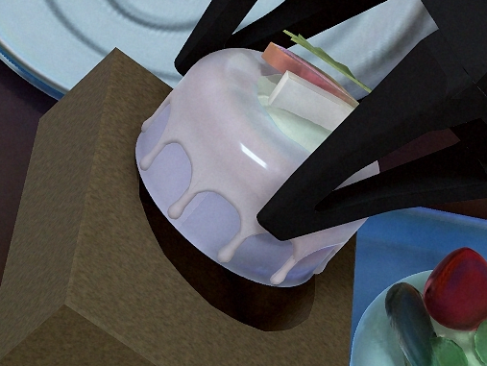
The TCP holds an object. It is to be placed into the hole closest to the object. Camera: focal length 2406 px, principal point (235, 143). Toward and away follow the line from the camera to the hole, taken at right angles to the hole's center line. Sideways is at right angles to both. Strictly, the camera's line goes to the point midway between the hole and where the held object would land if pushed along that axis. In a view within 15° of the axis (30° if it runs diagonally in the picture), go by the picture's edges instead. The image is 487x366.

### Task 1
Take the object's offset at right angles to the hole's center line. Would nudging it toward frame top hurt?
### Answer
Yes
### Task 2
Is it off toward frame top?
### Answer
Yes
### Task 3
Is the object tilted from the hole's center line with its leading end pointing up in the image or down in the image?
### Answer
down
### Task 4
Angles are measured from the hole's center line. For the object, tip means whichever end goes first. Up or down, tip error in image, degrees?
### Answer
Down 7.6°
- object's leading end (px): (227, 202)
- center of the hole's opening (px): (229, 232)
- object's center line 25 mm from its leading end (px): (277, 145)
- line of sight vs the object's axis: 61.6°
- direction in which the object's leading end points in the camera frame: [-0.58, 0.68, 0.46]
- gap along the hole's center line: 5 mm
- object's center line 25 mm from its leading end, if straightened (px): (283, 155)
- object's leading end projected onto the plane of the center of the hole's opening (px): (217, 211)
